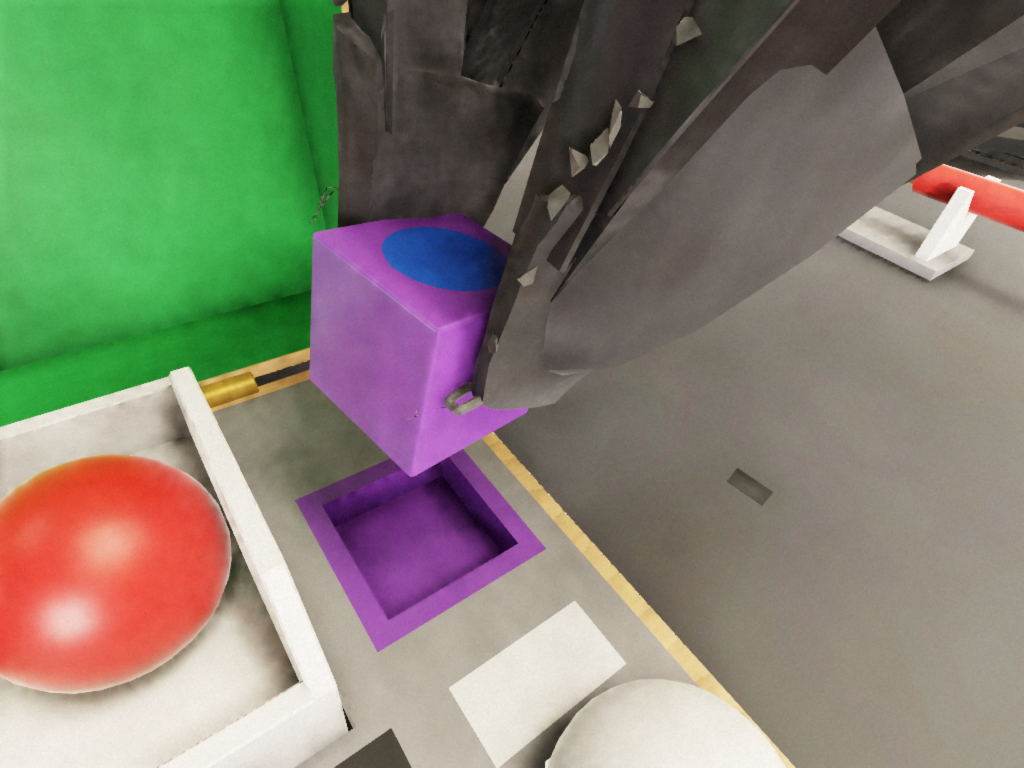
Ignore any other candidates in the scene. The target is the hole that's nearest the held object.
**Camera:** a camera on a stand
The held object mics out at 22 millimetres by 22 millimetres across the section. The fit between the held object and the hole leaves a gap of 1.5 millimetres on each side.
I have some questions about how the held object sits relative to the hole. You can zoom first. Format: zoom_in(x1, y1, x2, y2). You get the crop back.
zoom_in(70, 168, 670, 768)
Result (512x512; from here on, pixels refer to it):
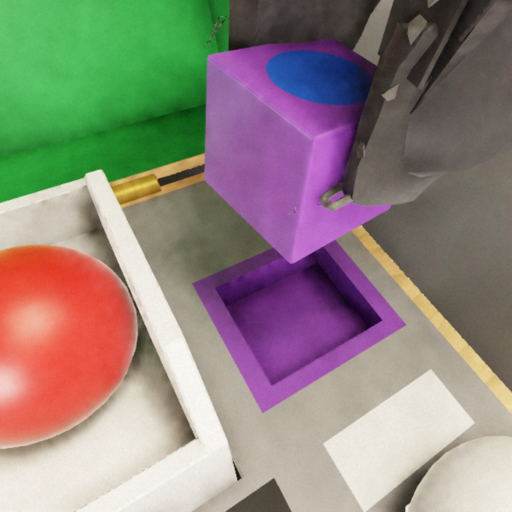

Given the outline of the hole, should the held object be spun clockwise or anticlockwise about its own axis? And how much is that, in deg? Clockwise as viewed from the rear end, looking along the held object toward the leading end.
Clockwise, 11.4 deg

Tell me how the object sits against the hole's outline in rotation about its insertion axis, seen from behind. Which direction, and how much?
Counterclockwise, 11.4 degrees

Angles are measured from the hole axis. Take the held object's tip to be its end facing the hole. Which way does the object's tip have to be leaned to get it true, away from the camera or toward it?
Away

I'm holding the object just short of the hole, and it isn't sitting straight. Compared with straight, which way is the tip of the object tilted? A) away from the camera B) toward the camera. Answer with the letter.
B

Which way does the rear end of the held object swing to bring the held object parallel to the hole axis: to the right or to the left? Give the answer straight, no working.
Left
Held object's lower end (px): (299, 195)
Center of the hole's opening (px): (298, 304)
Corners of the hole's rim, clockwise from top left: (215, 286), (319, 240), (383, 322), (270, 386)
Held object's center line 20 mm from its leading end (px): (319, 88)
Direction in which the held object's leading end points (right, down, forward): [-0.23, 0.76, 0.60]
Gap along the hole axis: 30.9 mm
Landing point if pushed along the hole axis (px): (300, 304)
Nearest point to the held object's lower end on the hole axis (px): (298, 195)
